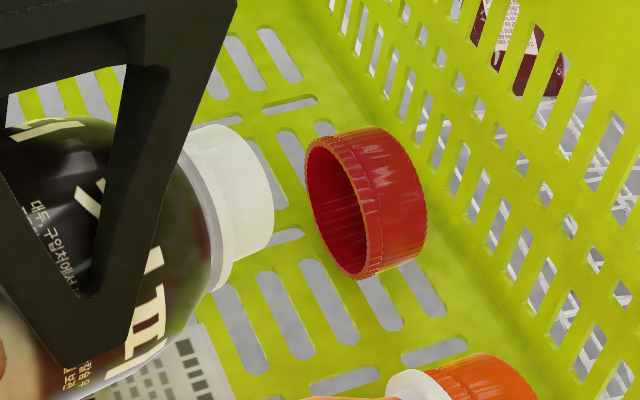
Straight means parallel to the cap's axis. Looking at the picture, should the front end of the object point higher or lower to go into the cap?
lower

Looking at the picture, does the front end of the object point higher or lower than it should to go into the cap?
higher

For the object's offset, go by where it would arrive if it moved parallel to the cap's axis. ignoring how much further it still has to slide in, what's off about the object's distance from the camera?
it's too close

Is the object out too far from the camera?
No

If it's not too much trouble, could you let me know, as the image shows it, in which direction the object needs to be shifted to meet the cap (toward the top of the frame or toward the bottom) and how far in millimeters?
Toward the bottom of the frame, 13 mm

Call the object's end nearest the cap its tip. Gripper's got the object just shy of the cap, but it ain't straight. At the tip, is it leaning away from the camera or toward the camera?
Away

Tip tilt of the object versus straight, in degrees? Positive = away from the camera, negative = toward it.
+15°
